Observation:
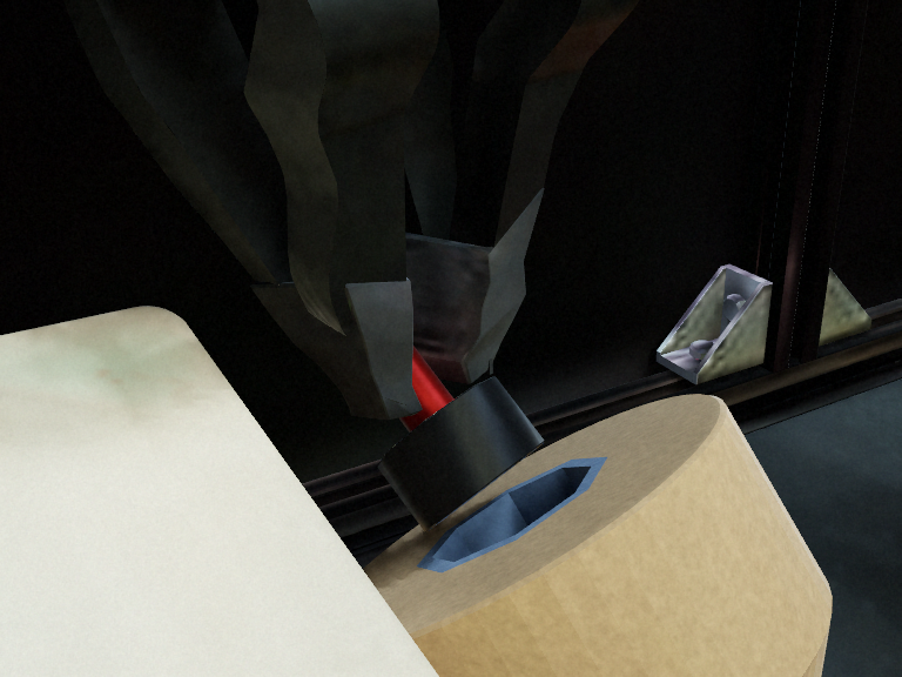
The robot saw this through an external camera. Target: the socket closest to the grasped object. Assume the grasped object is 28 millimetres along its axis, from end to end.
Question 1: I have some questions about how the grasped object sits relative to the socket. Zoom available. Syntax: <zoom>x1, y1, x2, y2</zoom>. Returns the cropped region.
<zoom>400, 340, 700, 640</zoom>
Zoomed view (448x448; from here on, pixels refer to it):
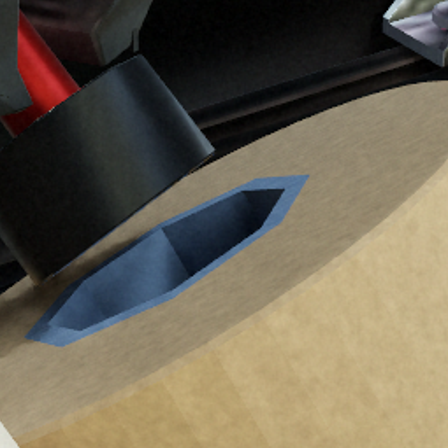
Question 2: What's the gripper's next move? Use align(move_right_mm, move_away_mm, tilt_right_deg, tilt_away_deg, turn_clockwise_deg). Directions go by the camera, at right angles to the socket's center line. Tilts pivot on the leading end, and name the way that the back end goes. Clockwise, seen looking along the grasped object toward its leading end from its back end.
align(1.7, -7.4, 6, -11, 0)
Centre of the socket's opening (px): [166, 256]
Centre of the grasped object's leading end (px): [127, 220]
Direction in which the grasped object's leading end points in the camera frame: [0.60, 0.79, -0.14]
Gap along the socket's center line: 4 mm
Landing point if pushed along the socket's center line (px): [146, 252]
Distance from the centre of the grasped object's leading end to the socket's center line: 8 mm
